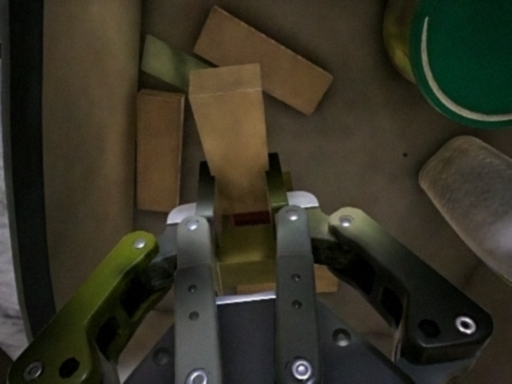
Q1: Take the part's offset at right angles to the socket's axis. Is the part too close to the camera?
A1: No.
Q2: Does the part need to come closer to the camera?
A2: Yes.
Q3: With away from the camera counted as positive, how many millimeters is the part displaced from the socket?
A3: 5.2 mm
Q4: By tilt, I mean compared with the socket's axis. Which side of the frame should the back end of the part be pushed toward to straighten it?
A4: Right
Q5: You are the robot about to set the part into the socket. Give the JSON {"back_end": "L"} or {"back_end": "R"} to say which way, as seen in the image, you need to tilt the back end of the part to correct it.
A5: {"back_end": "R"}
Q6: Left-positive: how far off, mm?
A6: 3.9 mm
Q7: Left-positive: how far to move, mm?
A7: -3.9 mm
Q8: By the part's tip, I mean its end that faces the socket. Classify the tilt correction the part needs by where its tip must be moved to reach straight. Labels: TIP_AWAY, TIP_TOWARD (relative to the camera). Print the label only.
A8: TIP_AWAY
